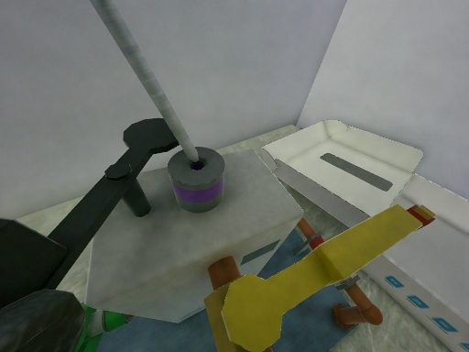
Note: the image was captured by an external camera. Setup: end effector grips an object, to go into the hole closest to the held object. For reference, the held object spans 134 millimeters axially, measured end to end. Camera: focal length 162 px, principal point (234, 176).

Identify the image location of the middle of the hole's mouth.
(197, 163)
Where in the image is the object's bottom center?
(196, 160)
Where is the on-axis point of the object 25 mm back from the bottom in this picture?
(167, 112)
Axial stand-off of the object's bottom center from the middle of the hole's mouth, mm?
2 mm
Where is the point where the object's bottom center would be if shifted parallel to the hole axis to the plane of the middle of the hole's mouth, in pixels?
(196, 164)
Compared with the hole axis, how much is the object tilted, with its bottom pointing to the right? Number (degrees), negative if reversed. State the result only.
20.0
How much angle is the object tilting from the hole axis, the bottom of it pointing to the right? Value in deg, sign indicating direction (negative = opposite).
20.0
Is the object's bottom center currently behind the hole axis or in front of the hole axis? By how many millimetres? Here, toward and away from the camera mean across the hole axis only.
0 mm
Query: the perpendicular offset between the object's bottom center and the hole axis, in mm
1 mm
